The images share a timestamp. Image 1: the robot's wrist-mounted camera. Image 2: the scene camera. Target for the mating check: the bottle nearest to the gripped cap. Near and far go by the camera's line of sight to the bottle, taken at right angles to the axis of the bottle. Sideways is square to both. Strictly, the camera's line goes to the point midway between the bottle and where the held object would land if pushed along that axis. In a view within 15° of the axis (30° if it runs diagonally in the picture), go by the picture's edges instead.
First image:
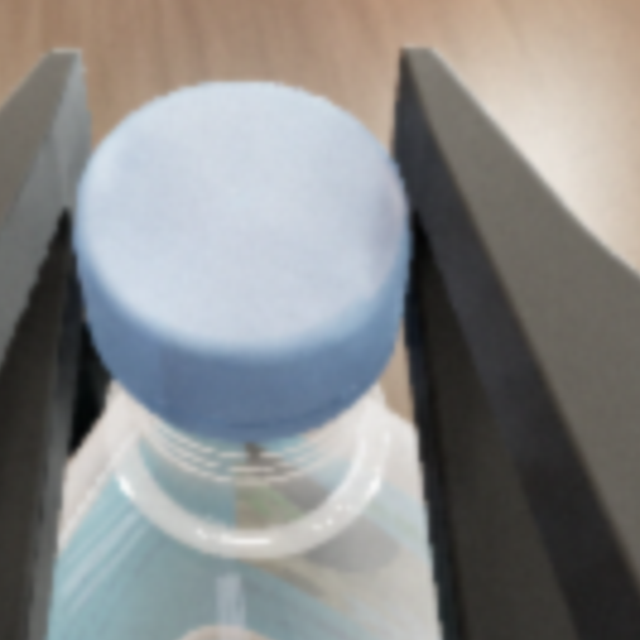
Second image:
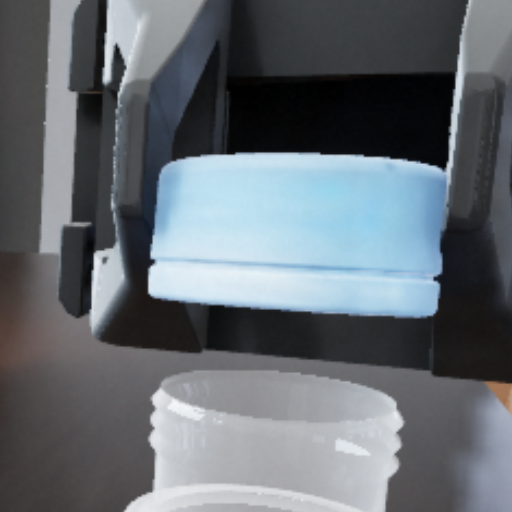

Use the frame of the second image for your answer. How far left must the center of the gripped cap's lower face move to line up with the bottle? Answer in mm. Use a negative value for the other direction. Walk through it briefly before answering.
Leading end at (284, 305), bottle at (273, 397)
Gap along the axis ≈ 10.4 mm
Pushed straight on, it lands at (276, 394)
Its miss has a component of 2.8 px right
Scale that way ≈ 9.25 px/mm
Offset = 2.8 / 9.25 = 0.3 mm
=> 0.3

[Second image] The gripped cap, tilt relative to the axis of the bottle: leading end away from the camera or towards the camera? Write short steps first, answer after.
If it were straight, the gripped cap would be seen about 83° from end-on
It's seen about 88° from end-on
Its rear end leans 88 - 83 = 5° away from the camera, so its leading end points towards the camera
=> Towards

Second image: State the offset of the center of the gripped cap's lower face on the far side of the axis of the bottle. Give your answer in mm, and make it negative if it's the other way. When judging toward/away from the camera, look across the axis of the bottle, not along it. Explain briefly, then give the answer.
The second image: leading end at (284, 305), bottle at (273, 397)
The first image: leading end at (241, 294), bottle at (243, 334)
Let g be the gap along the axis, d the offset away from the second image's camera, and s the offset to the right in the second image
s ≈ 0.3 mm
In the second image it looks 10.7 mm out along the axis: 0.98 g + 0.21 d = 10.7
In the first image it looks 3.9 mm out along the axis: 0.56 g - 0.83 d - 0.06 s = 3.9
Solving: g = 10.4 mm, d = 2.3 mm
=> 2.3
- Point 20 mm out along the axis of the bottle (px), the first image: (241, 213)
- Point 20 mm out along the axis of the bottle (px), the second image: (289, 222)
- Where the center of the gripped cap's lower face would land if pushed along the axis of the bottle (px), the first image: (242, 354)
